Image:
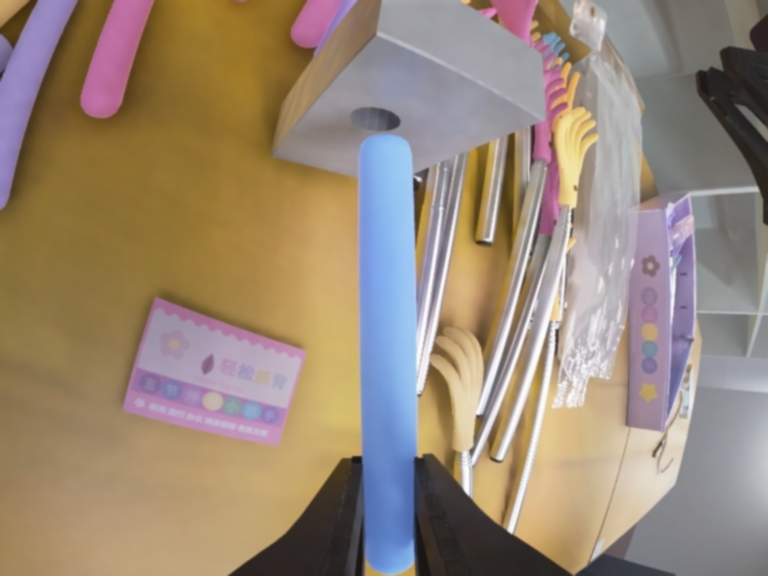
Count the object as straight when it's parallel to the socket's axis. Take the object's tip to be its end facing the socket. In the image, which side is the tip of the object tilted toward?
Left
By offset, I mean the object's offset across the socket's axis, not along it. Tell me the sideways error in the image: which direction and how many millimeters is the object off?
Right, 3.2 mm
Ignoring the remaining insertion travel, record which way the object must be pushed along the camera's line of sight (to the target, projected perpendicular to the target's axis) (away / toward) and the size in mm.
Away, 4.6 mm
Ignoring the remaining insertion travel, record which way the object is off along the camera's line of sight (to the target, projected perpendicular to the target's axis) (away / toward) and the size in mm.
Toward, 4.6 mm
